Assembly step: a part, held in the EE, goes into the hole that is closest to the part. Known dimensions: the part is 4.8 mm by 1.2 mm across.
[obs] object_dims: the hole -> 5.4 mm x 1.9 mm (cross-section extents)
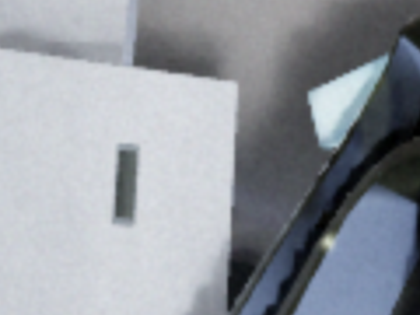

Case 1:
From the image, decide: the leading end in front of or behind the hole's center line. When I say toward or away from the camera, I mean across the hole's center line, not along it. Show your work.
Leading end at (318, 121), hole at (126, 184)
Gap along the axis ≈ 14.0 mm
Pushed straight in, it lands at (203, 131)
Its miss has a component of 80.5 px away from the viewer
Scale that way ≈ 9.64 px/mm
Offset = 80.5 / 9.64 = 8.4 mm
Answer: behind
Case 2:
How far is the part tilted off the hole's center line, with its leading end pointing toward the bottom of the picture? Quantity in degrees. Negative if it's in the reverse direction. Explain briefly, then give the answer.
Leading end at (318, 121)
10 mm back along its center line: (405, 79)
If it were straight, that would be at (409, 112)
The difference has a component of 33.4 px toward the top of the picture
At about 13.15 px/mm, that's 33.4 / 13.15 = 2.5 mm
Its tail end leans asin(2.5 / 10) = 14° that way, so its leading end points toward the bottom of the picture
Answer: 14
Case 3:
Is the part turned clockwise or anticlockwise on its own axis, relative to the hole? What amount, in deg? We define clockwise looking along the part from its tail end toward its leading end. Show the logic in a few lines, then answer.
Across its leading end, its midline runs from (312, 92) to (324, 149)
Matched to the hole, that would run from (314, 93) to (322, 149)
So it's rolled about 4° anticlockwise
Answer: anticlockwise, 4°
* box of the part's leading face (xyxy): [307, 92, 329, 149]
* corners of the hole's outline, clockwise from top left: (118, 150), (137, 151), (133, 219), (114, 217)
